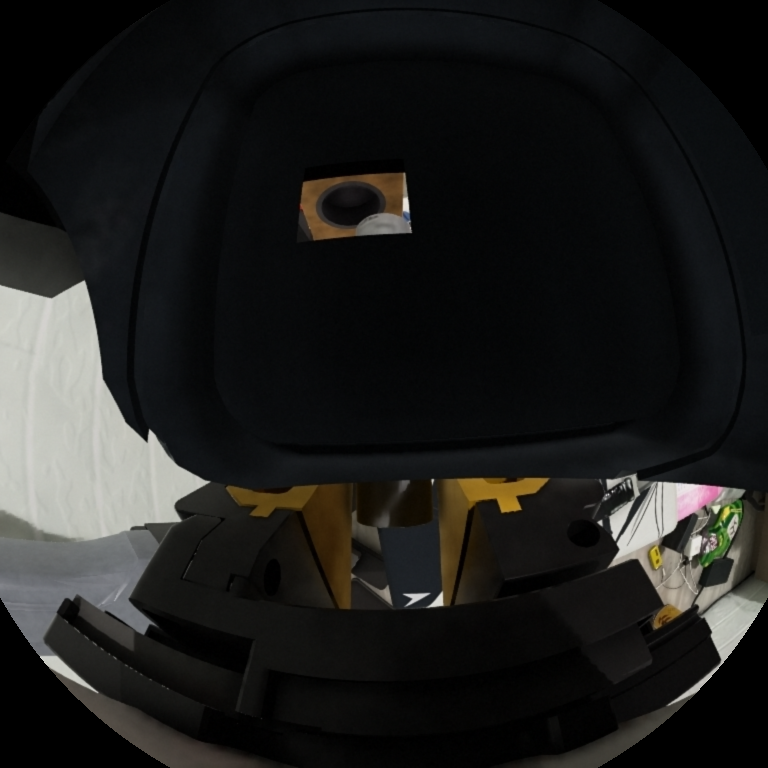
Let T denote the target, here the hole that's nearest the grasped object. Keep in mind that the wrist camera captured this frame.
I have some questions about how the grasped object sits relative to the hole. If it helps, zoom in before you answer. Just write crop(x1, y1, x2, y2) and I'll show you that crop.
crop(260, 120, 460, 320)
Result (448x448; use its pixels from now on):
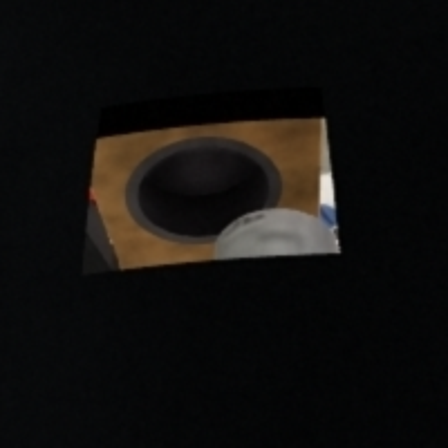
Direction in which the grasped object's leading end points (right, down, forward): [-0.03, -0.96, 0.28]
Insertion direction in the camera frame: [-0.12, -0.97, 0.20]
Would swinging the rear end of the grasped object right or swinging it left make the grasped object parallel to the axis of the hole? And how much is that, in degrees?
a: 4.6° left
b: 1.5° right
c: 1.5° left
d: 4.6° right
d
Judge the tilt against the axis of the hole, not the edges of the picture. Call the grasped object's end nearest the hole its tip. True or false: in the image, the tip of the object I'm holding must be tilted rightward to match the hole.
False
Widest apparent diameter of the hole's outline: 132 px
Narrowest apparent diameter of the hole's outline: 89 px
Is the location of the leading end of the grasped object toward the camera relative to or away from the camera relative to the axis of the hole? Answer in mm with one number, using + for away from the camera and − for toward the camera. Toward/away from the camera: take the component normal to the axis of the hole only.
-1
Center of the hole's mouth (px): (203, 194)
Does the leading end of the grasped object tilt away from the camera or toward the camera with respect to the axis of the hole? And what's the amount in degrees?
Away, 4.7°
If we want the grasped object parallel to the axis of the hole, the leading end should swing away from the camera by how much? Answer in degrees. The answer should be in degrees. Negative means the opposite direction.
-4.7
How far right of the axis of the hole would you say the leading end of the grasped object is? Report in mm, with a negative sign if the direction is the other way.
14
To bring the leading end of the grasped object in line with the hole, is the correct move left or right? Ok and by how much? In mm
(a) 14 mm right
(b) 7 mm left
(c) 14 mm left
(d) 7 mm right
c
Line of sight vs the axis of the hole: 44.4°
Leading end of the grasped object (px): (276, 252)
